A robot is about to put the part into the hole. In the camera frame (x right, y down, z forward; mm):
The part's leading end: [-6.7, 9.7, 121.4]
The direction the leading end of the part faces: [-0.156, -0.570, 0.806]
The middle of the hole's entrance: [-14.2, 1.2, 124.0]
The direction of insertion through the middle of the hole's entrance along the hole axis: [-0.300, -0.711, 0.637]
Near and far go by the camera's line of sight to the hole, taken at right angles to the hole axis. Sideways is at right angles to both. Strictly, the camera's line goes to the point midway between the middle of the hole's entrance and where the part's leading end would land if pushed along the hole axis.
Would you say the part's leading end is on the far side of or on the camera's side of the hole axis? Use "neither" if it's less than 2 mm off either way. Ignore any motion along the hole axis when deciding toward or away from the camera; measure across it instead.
far side
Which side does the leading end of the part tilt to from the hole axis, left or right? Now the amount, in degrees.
6 degrees right
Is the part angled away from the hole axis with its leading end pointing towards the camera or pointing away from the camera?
away
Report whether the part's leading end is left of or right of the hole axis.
right
